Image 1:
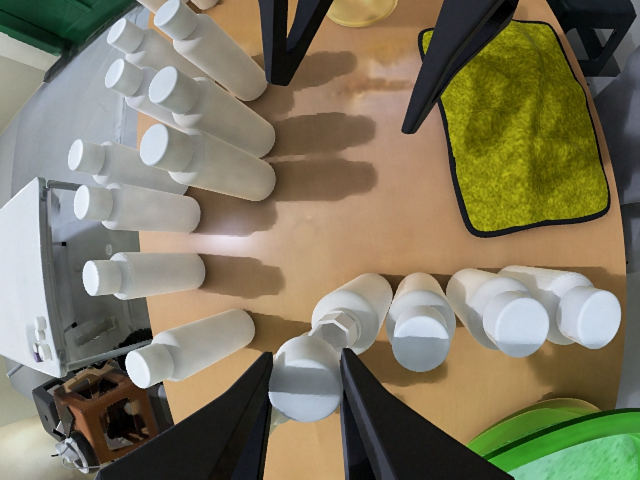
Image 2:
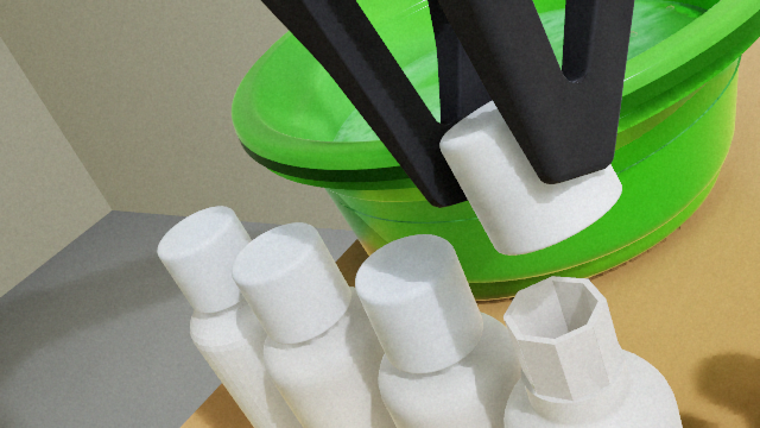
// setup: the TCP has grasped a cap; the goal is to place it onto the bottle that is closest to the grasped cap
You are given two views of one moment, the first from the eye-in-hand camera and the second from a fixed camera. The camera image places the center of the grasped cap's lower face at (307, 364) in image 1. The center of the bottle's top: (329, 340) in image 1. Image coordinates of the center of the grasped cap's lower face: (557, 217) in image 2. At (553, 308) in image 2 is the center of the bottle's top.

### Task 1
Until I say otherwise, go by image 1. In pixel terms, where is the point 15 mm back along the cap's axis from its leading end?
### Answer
(306, 382)

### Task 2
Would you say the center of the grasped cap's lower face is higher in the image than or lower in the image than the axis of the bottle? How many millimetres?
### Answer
4.5 mm lower

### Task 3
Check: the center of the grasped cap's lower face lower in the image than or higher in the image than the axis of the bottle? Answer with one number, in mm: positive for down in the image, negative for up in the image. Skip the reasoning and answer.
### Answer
4.5

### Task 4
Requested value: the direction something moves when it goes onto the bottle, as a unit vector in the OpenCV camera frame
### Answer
[0.29, 0.01, 0.96]

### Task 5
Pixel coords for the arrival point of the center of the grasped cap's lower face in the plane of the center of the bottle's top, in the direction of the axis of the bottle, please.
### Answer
(321, 349)

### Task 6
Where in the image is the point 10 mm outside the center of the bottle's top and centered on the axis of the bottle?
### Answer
(323, 347)

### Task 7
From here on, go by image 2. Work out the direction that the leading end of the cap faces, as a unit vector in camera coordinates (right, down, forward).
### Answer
[0.51, 0.84, 0.20]

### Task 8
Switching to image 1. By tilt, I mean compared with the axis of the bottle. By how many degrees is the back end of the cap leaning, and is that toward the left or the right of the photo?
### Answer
18°, toward the right.

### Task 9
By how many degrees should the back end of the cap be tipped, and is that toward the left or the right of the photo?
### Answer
18°, toward the left.

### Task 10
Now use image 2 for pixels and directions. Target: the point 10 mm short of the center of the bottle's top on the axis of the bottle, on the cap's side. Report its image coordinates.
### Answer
(540, 269)

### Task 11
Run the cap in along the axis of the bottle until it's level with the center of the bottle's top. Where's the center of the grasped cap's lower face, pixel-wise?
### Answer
(581, 297)

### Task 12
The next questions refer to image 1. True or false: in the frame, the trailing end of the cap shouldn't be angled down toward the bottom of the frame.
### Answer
True

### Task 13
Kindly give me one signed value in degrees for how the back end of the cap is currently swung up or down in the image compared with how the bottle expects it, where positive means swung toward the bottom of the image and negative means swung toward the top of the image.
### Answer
+3°
